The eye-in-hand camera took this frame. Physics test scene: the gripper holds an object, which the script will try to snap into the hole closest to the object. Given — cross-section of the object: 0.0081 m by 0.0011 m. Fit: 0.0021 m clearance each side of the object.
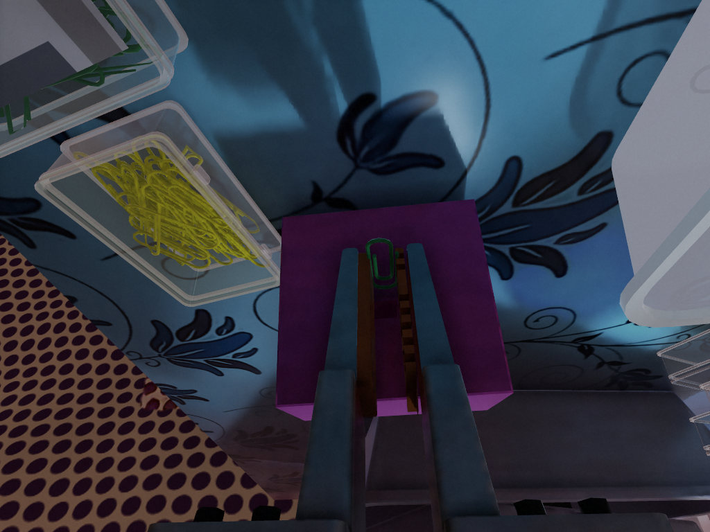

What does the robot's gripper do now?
Shift the object 2.8 mm to the left and 6.1 mm nearer to the camera. Then guide it straight in.
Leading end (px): (385, 288)
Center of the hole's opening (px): (378, 310)
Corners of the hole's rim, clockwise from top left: (356, 303), (398, 299), (400, 317), (357, 320)
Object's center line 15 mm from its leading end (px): (383, 265)
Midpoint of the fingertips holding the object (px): (383, 269)
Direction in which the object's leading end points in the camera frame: [0.09, 0.44, 0.89]
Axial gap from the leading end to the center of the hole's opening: 1.4 mm
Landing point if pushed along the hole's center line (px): (385, 289)
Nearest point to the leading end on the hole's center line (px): (378, 308)
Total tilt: 1 degree
